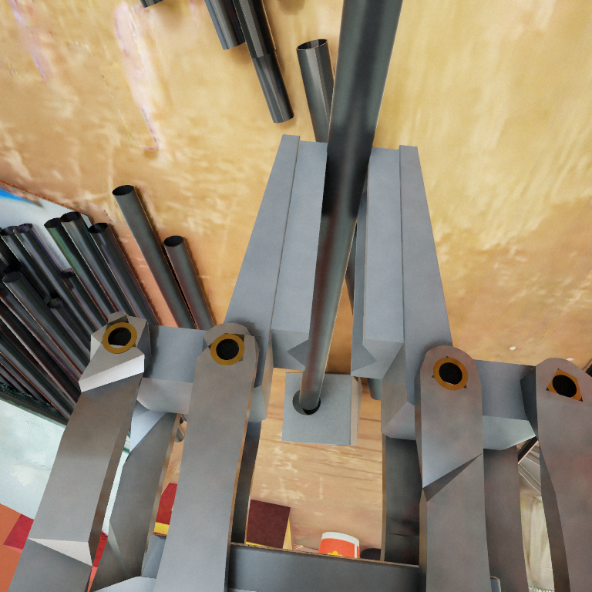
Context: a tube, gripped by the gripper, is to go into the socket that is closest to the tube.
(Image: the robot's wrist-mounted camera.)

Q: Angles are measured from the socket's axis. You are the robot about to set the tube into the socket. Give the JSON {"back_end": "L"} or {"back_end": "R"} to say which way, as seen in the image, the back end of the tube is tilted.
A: {"back_end": "R"}

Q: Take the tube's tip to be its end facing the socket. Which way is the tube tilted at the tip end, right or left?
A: Left

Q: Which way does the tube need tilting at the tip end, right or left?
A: Right

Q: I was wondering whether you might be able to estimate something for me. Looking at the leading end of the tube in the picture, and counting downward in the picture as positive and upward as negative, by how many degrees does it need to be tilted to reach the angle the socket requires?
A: -17°

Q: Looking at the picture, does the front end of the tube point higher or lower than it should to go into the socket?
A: lower

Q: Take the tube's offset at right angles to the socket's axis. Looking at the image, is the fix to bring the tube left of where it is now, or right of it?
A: The fix is to bring it left.
